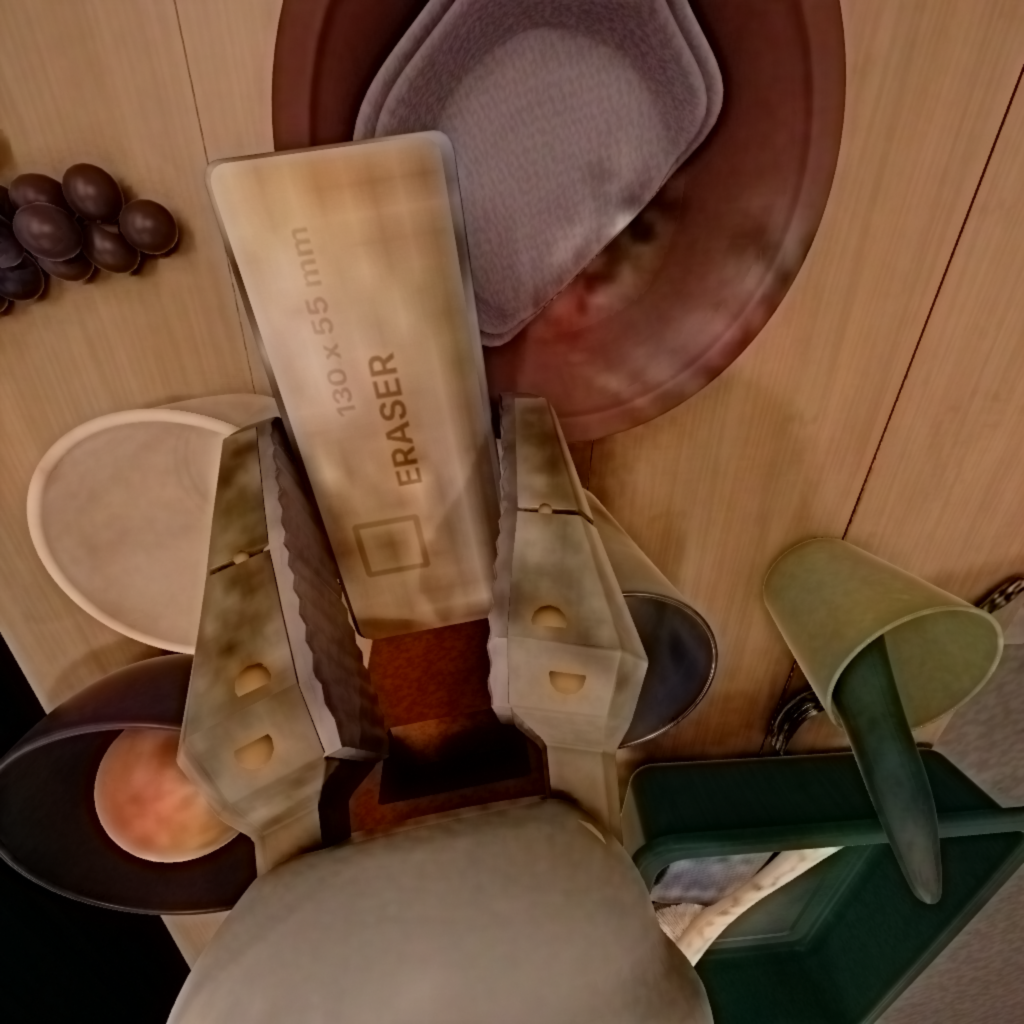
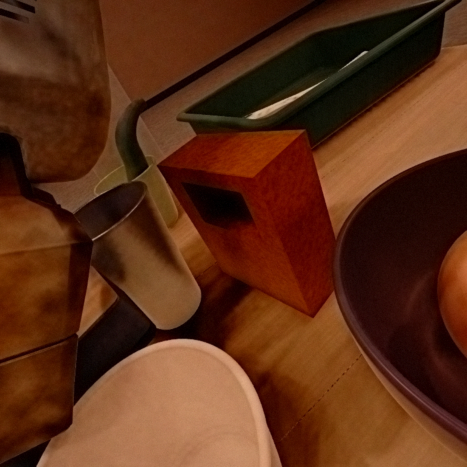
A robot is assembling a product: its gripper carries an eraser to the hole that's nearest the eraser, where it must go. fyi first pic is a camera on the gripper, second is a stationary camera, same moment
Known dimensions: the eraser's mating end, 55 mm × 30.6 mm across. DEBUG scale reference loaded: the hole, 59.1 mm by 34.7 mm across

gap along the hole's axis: 71.6 mm
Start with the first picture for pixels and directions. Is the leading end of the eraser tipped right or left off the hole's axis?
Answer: left
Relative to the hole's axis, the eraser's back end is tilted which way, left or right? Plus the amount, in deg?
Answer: right, 2°
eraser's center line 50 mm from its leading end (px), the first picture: (411,467)
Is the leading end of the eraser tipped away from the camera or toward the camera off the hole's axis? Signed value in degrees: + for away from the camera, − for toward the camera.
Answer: -5
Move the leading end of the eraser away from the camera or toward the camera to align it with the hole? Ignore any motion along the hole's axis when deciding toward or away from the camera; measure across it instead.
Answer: toward
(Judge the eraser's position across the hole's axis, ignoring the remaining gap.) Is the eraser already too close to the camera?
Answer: No
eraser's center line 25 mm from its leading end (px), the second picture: (86,330)
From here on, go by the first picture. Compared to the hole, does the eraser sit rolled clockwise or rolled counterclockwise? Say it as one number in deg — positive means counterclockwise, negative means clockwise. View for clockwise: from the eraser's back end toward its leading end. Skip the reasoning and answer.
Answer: 1
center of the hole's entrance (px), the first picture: (454,750)
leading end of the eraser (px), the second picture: (122,293)
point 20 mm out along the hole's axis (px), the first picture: (444,717)
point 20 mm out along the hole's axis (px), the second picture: (195,231)
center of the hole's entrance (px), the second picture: (219,209)
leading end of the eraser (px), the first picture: (443,601)
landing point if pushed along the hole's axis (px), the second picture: (212,212)
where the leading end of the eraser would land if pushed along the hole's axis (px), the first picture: (479,735)
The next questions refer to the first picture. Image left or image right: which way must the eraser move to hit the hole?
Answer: Image left
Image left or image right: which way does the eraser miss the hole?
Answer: Image right
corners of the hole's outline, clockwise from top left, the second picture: (180,181), (240,192), (263,242), (204,221)
